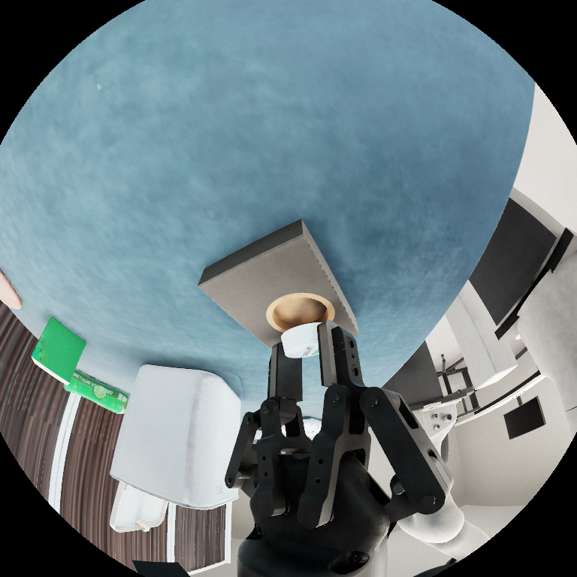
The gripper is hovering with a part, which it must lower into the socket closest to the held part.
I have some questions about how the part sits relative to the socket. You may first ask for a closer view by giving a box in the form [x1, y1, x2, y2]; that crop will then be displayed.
[220, 280, 340, 400]
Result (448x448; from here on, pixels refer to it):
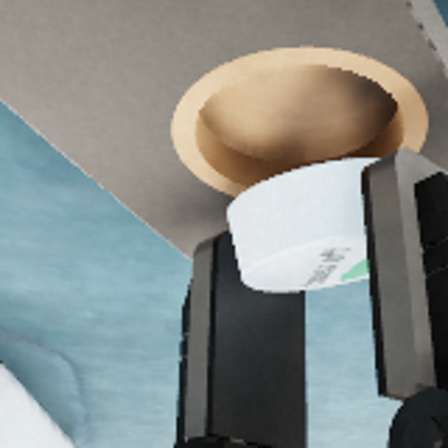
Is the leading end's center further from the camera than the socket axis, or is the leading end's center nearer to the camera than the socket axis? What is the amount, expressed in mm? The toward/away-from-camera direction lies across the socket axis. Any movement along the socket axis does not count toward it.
Further, 8.2 mm
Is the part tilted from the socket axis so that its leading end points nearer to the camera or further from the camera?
Nearer
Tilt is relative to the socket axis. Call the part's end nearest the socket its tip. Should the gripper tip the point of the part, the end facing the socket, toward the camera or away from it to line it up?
Away from it
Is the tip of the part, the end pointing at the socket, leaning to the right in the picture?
No
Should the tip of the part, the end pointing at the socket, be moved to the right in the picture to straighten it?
Yes
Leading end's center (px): (322, 197)
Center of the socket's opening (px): (300, 136)
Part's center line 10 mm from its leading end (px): (334, 252)
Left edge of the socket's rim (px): (195, 141)
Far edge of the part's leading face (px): (319, 225)
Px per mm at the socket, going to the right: 5.9
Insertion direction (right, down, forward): [0.00, -0.71, 0.70]
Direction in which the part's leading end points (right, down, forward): [-0.17, -0.85, 0.50]
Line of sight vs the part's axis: 72°
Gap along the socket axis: 7.0 mm
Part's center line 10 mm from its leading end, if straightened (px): (325, 247)
